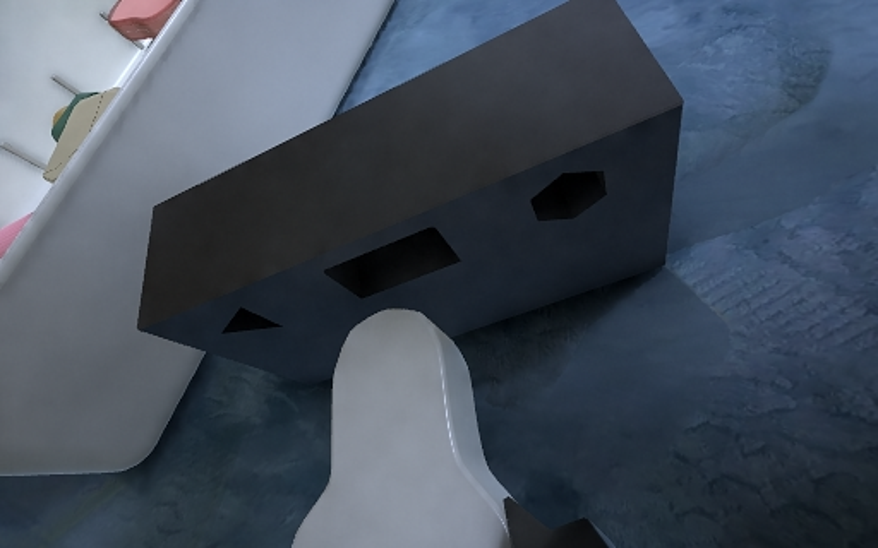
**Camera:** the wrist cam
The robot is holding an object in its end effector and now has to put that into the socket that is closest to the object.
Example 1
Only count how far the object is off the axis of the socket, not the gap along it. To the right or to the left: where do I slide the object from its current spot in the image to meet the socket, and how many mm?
To the right, 1 mm
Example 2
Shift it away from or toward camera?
Toward
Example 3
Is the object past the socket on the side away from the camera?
Yes
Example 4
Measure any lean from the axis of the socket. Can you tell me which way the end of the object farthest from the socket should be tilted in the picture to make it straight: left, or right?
Right
